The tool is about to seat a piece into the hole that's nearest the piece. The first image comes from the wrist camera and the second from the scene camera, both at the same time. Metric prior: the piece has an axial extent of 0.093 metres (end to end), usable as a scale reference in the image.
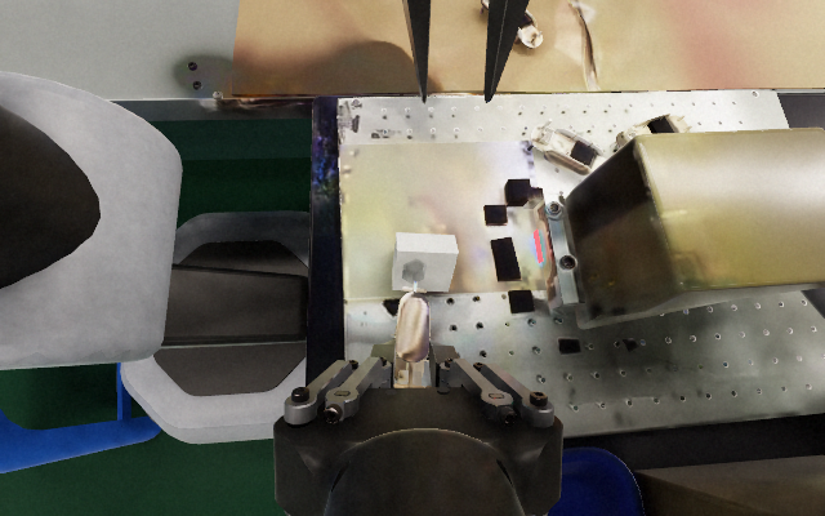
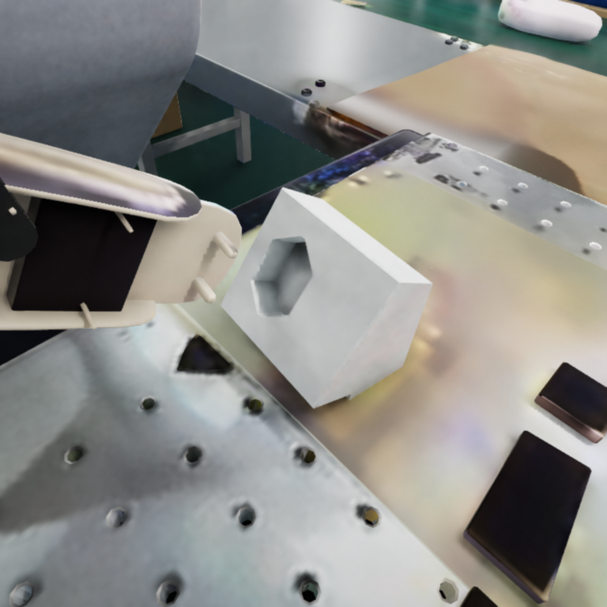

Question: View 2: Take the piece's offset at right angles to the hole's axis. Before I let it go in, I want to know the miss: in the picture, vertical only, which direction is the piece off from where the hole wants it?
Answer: Up

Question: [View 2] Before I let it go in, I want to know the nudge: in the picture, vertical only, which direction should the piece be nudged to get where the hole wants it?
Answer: Down

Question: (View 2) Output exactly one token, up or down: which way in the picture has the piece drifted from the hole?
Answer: up

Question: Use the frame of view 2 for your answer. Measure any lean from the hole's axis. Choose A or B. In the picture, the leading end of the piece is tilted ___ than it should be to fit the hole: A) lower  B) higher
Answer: A

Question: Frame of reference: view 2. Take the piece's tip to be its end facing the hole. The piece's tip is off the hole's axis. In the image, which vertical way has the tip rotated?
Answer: Down

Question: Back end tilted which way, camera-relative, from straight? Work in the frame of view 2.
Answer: Away from the camera.

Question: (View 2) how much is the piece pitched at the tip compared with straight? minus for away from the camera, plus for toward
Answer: +5°

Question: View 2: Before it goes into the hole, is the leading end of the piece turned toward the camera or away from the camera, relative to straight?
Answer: toward
